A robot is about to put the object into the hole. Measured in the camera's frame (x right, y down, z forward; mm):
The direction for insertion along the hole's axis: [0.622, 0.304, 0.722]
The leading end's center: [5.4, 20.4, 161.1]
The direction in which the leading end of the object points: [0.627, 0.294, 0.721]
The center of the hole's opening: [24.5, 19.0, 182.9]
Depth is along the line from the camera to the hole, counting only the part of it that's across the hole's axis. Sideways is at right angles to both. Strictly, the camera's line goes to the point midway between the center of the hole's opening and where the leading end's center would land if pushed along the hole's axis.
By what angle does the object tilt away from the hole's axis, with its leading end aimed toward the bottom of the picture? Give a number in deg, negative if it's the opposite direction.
-0.6

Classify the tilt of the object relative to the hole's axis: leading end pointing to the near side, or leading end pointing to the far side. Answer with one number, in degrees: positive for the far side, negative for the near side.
-0.1

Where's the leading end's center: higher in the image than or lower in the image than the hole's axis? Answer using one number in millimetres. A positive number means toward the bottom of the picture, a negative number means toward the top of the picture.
10
